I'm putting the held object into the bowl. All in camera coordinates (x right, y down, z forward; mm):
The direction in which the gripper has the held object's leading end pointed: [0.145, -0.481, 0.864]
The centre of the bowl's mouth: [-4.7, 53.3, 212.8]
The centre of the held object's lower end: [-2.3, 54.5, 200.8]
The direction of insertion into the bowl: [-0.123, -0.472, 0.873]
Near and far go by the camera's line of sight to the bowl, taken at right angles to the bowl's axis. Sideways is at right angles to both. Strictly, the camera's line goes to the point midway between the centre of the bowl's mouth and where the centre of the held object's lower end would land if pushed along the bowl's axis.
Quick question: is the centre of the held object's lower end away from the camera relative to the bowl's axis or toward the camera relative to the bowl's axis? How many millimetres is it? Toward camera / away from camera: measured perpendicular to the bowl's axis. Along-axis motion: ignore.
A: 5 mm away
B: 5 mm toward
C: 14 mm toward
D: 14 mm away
B

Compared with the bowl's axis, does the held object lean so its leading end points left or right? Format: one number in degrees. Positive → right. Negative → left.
15.4

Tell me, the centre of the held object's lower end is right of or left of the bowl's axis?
Right
